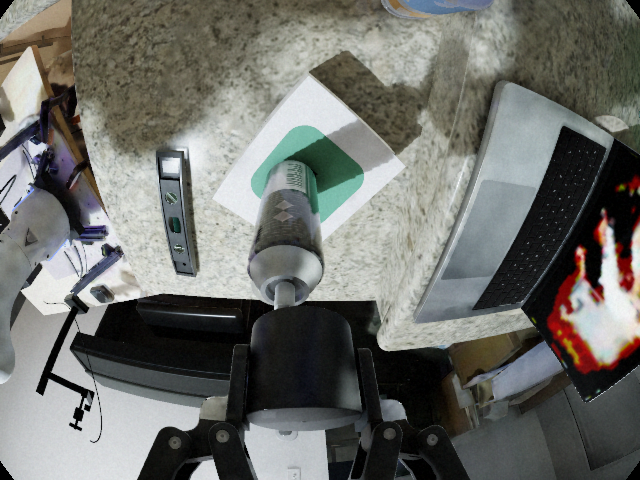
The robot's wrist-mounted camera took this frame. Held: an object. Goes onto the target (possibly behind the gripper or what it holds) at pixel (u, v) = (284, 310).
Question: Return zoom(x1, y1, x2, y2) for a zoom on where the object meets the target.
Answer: zoom(210, 290, 350, 430)
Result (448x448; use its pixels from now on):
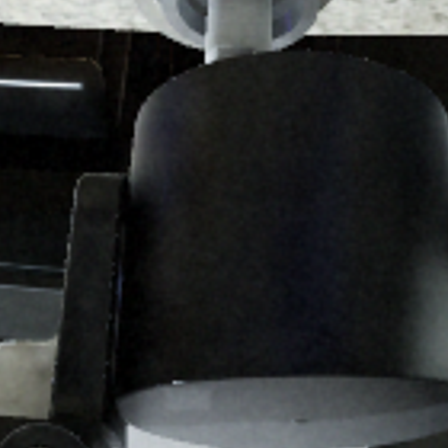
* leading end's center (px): [292, 142]
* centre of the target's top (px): [238, 67]
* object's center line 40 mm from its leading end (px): [299, 377]
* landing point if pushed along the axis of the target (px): [290, 60]

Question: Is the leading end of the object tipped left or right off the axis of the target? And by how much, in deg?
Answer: 0 deg

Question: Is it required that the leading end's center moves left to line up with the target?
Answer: yes

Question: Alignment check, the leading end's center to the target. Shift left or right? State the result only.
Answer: left
